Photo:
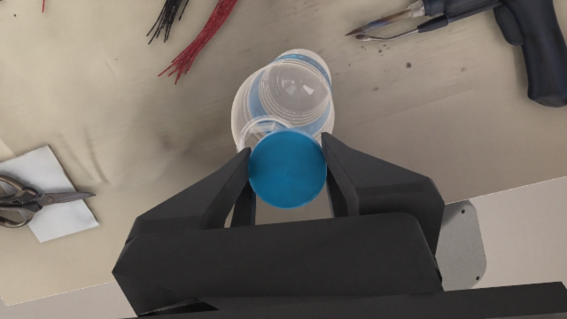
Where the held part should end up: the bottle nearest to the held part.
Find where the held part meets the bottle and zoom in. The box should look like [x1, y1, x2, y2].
[220, 70, 380, 230]
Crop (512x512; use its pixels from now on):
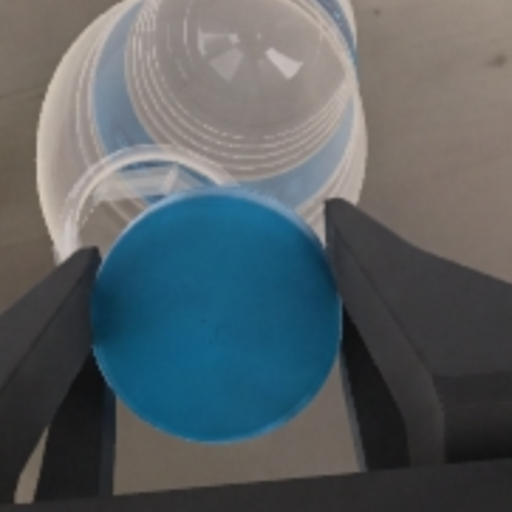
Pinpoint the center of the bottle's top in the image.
(145, 272)
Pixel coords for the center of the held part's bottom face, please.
(219, 303)
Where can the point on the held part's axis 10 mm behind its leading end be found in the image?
(215, 317)
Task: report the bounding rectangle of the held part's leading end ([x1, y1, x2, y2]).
[101, 185, 338, 417]
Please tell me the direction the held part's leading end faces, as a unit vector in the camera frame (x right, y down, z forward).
[0.06, -0.17, 0.98]
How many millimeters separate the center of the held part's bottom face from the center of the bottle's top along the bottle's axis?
6.0 mm
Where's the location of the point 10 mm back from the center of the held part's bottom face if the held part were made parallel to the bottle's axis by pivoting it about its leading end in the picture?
(211, 331)
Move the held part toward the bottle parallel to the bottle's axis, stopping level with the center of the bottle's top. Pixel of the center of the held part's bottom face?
(223, 288)
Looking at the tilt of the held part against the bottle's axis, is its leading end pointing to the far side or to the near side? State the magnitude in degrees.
12° to the far side
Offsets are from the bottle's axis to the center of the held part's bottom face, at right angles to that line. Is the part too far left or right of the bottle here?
right
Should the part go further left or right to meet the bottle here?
left
